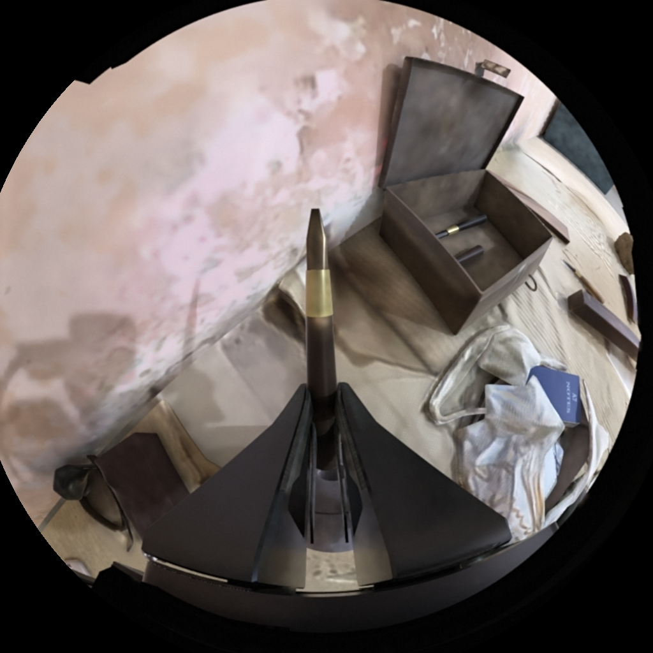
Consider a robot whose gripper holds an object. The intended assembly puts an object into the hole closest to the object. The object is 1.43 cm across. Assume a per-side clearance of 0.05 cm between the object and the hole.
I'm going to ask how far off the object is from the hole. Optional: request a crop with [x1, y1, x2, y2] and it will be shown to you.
[240, 330, 400, 490]
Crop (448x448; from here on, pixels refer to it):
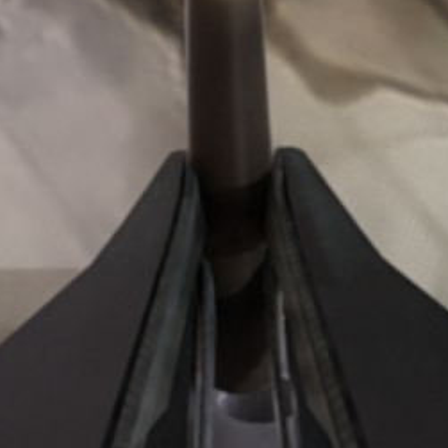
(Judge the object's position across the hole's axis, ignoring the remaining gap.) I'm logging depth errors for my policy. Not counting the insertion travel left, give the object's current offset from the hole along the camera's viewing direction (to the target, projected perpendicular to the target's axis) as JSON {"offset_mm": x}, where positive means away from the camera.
{"offset_mm": -2}
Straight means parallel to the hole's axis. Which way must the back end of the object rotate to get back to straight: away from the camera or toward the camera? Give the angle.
Away from the camera, 12°
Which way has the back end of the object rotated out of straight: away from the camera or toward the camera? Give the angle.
Toward the camera, 12°
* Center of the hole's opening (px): [261, 398]
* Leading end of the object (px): [240, 369]
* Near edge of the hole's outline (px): [262, 424]
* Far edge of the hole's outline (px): [259, 374]
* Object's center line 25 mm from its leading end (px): [234, 257]
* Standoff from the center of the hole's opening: 8 mm
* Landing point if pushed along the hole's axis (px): [242, 406]
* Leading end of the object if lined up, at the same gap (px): [260, 361]
